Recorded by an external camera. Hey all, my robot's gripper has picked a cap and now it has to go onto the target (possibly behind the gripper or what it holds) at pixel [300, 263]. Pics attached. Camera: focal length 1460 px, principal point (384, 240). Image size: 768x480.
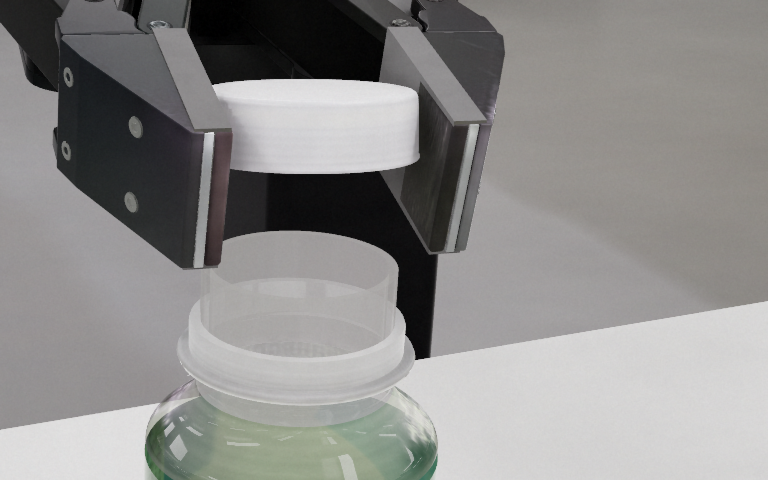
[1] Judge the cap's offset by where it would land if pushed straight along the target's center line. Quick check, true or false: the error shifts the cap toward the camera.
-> False

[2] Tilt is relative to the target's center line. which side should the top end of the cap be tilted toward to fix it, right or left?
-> right

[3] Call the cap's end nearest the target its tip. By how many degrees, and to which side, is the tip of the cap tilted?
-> 2° to the right

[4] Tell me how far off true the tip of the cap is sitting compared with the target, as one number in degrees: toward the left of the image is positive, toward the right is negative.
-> -2°

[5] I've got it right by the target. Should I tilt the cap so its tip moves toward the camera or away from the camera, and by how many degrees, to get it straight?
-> Tip away from the camera, 8°

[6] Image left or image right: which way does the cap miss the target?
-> Image right
